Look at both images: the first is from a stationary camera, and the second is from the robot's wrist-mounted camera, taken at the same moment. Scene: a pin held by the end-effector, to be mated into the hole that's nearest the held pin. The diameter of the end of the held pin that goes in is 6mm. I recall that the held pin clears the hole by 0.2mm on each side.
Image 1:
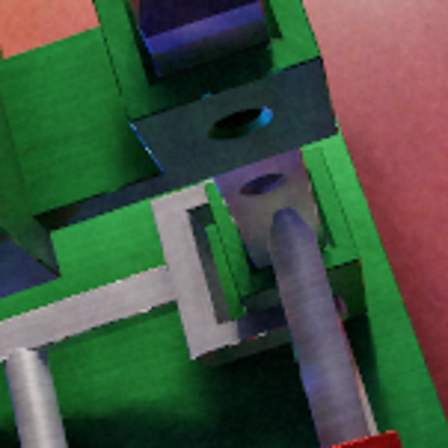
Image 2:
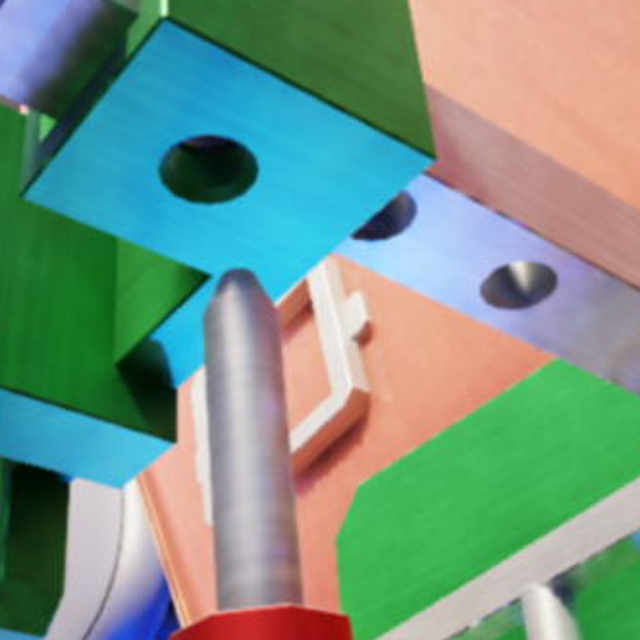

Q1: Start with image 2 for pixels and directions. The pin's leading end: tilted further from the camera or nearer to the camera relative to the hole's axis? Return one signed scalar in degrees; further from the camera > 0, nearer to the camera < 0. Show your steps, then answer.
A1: Leading end at (237,275)
20 mm back along its center line: (253,509)
If it were straight, that would be at (248,498)
The difference has a component of 12.1 px further from the camera
At about 6.75 px/mm, that's 12.1 / 6.75 = 1.8 mm
Its rear end leans asin(1.8 / 20) = 5° that way, so its leading end points nearer to the camera
Final answer: -5
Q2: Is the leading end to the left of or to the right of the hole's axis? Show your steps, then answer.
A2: Leading end at (237,275), hole at (208,168)
Gap along the axis ≈ 12.3 mm
Pushed straight in, it lands at (232,163)
Its miss has a component of 24.1 px to the right
Scale that way ≈ 11.65 px/mm
Offset = 24.1 / 11.65 = 2.1 mm
Final answer: Right
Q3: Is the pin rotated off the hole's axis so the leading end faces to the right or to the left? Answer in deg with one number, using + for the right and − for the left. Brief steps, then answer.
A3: Leading end at (237,275)
20 mm back along its center line: (253,509)
If it were straight, that would be at (248,498)
The difference has a component of 5.4 px to the right
At about 14.16 px/mm, that's 5.4 / 14.16 = 0.4 mm
Its rear end leans asin(0.4 / 20) = 1° that way, so its leading end points to the left
Final answer: -1
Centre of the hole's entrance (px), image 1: (239,122)
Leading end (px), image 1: (283,209)
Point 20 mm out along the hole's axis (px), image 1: (288,269)
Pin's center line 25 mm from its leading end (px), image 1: (337,410)
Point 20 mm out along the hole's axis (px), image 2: (214,360)
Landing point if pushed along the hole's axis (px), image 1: (253,121)
